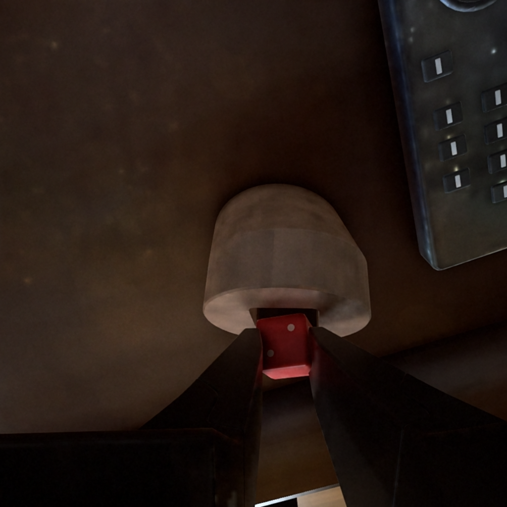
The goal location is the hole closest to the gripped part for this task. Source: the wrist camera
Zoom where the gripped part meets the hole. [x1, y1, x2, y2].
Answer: [230, 310, 350, 430]
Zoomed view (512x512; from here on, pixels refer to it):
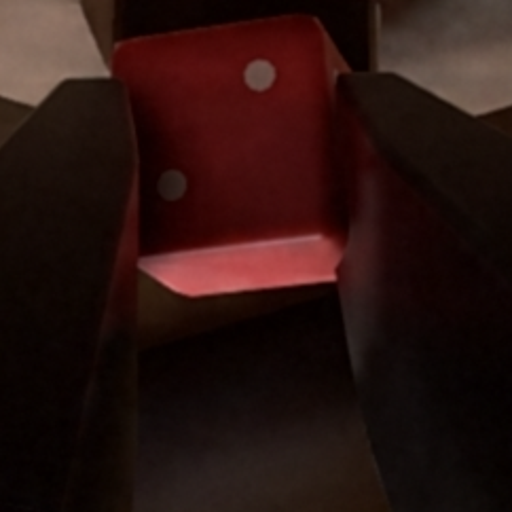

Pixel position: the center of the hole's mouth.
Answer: (234, 41)

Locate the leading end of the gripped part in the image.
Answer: (234, 52)

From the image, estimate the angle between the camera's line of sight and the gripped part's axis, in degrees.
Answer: 71

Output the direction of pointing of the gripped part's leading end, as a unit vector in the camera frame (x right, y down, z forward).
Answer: [-0.04, -0.87, 0.48]

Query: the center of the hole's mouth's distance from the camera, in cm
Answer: 11.2 cm

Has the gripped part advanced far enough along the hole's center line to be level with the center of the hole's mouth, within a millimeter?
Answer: yes

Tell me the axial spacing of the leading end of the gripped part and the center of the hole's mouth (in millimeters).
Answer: 0.9

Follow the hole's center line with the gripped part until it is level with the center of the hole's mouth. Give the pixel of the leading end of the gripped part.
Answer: (235, 39)

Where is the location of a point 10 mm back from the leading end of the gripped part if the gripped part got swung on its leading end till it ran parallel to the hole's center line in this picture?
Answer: (230, 204)

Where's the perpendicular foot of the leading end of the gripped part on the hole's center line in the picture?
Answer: (234, 54)

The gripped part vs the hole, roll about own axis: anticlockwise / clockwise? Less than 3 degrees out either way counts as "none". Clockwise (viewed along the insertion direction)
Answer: anticlockwise

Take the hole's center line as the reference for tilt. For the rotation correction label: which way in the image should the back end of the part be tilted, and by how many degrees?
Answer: Left, 6°

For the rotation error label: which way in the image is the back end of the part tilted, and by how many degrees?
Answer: Right, 6°

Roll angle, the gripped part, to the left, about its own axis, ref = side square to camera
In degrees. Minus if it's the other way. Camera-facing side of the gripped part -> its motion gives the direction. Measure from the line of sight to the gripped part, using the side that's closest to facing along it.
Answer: 13

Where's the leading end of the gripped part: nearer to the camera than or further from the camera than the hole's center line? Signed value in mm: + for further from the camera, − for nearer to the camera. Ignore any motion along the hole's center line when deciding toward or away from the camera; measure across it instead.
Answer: -0.4

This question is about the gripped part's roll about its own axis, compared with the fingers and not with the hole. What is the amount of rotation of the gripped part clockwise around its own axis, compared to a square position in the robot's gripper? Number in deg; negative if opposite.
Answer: -20
